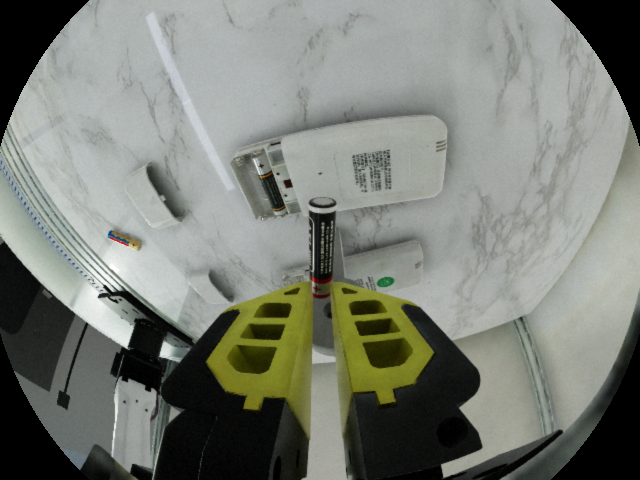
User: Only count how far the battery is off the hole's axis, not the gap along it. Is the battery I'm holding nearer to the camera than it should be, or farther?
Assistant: It's nearer than it should be.
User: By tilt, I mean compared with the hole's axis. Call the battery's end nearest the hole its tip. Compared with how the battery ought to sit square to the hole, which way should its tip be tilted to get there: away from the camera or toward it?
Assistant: Away from the camera
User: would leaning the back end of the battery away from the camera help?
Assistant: no
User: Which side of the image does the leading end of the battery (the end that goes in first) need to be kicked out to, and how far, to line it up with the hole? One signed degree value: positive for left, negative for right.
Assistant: -16°
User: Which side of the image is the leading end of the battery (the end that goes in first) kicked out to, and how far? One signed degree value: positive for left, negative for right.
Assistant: 16°
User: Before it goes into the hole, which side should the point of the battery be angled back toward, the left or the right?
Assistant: It should be angled back toward the right.
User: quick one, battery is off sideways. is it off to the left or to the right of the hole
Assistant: to the left
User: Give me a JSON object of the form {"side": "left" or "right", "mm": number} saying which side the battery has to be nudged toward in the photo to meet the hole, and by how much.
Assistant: {"side": "right", "mm": 2.6}
